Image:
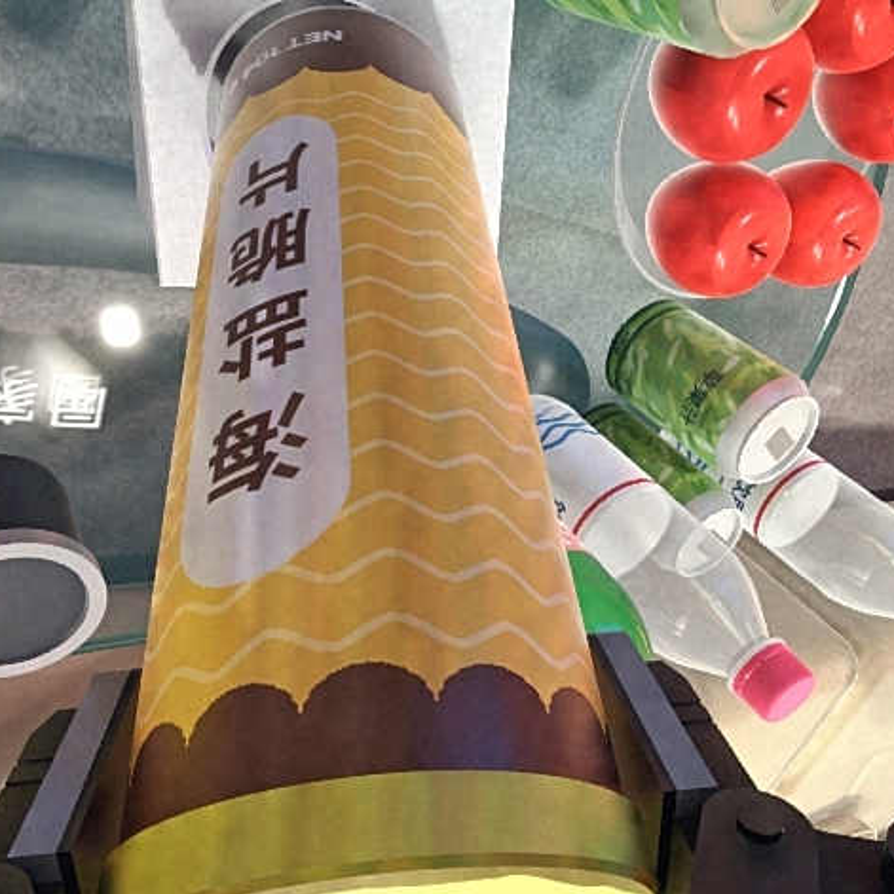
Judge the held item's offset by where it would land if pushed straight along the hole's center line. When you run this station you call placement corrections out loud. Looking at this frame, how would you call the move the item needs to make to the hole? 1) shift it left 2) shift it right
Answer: 1
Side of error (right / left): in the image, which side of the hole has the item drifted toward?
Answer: Right
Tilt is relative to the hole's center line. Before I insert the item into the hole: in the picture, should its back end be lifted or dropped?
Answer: Lifted
